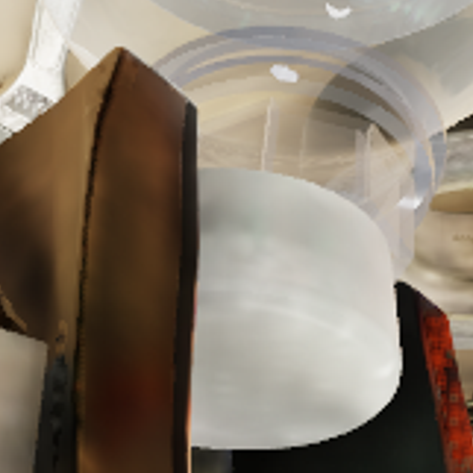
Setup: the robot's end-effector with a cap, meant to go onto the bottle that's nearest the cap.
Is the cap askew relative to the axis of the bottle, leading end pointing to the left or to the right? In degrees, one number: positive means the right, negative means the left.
-2.7
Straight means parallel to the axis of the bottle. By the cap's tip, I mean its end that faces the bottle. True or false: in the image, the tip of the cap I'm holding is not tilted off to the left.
False
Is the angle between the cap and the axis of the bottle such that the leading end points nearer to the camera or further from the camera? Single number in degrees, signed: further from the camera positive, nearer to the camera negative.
-0.4
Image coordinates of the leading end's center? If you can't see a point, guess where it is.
(228, 269)
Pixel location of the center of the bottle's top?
(280, 258)
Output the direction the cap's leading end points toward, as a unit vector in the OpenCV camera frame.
[0.08, -0.85, 0.52]
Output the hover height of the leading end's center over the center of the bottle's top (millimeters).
1.8
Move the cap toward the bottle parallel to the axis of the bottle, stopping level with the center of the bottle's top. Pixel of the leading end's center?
(231, 252)
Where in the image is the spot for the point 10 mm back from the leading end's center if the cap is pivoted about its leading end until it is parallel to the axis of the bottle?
(214, 374)
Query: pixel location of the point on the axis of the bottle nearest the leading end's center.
(278, 275)
